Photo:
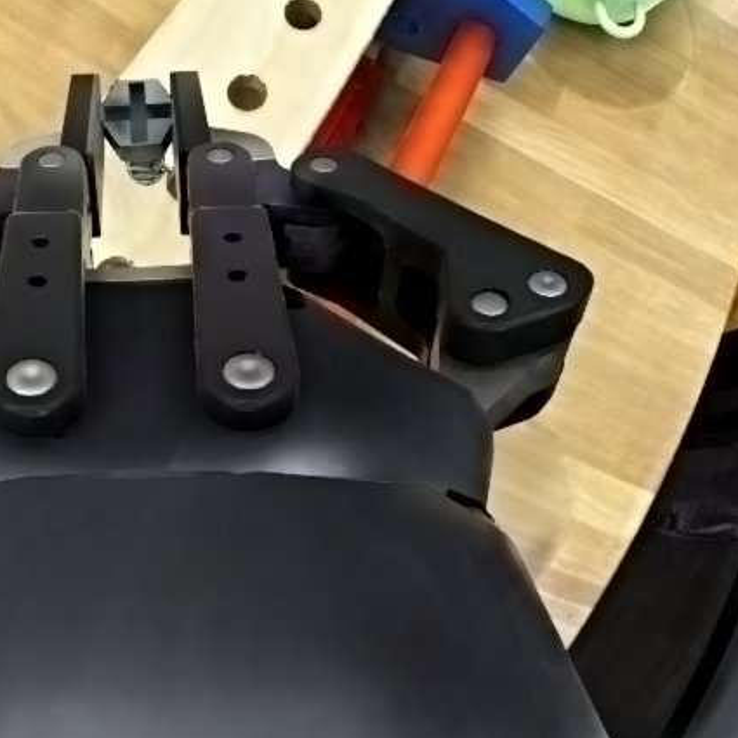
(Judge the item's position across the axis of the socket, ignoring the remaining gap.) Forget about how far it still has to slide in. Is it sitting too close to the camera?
Yes
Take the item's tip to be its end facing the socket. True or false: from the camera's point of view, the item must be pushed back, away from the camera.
True
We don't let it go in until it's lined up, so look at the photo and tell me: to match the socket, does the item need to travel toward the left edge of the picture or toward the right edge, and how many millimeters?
Toward the right edge, 12.3 mm
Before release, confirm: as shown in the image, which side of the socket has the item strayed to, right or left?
Left
